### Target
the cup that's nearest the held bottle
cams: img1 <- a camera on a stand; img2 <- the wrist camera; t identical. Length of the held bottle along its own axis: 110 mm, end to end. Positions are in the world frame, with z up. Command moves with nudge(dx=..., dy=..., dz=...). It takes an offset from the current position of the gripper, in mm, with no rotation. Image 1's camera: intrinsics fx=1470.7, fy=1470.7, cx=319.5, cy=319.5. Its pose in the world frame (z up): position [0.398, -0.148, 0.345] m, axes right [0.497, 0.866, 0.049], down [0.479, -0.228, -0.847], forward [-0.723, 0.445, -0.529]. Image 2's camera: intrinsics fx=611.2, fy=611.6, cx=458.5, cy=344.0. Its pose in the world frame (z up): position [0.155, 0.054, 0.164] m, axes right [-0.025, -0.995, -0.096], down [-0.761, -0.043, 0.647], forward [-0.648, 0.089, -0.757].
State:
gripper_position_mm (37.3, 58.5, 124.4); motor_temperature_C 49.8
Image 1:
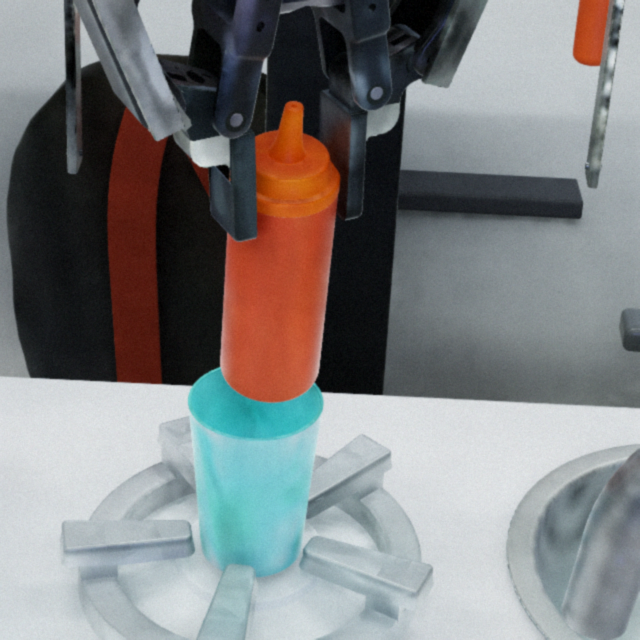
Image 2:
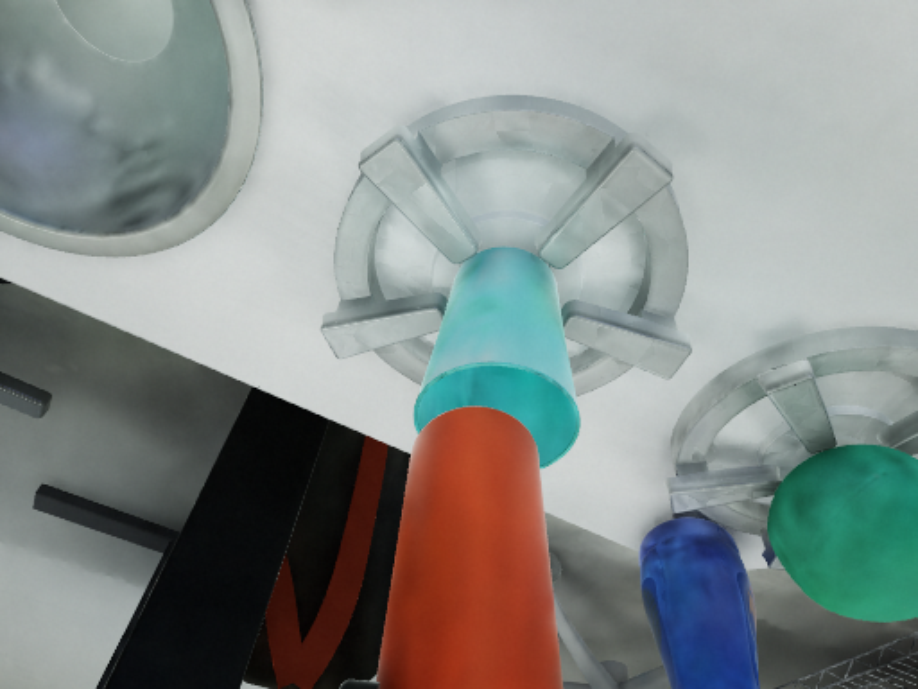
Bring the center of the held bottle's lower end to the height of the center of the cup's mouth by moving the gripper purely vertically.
nudge(dx=0.0, dy=0.0, dz=-12.1)
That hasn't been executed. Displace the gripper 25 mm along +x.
nudge(dx=25.0, dy=0.0, dz=0.0)
